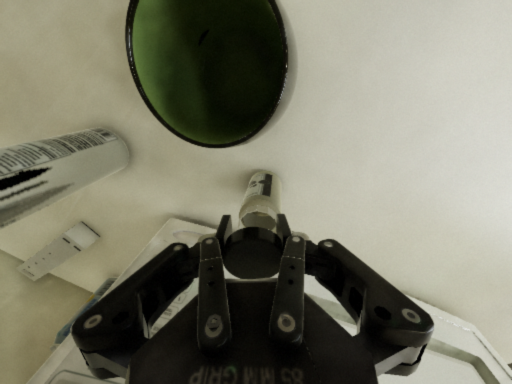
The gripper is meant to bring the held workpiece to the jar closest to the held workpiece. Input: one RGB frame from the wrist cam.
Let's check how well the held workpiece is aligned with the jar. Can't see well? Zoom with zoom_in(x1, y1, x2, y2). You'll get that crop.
zoom_in(200, 180, 310, 290)
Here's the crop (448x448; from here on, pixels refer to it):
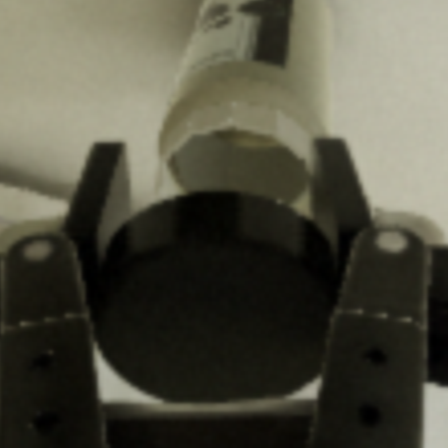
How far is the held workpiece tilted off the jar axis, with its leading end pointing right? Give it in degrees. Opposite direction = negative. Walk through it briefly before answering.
Leading end at (219, 280)
10 mm back along its center line: (219, 324)
If it were straight, that would be at (212, 323)
The difference has a component of 7.0 px right
At about 5.73 px/mm, that's 7.0 / 5.73 = 1.2 mm
Its rear end leans asin(1.2 / 10) = 7° that way, so its leading end points left
Final answer: -7
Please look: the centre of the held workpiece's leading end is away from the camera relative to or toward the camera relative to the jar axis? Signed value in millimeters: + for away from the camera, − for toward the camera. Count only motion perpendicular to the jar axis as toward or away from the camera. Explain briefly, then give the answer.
Leading end at (219, 280), jar at (237, 193)
Gap along the axis ≈ 32.4 mm
Pushed straight on, it lands at (238, 172)
Its miss has a component of 20.5 px toward the camera
Scale that way ≈ 3.5 px/mm
Offset = 20.5 / 3.5 = 5.9 mm
Final answer: -5.9
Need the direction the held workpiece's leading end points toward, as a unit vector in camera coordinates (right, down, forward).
[0.00, -0.51, 0.86]
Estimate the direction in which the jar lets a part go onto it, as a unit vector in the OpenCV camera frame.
[0.12, -0.48, 0.87]
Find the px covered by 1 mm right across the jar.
4.4
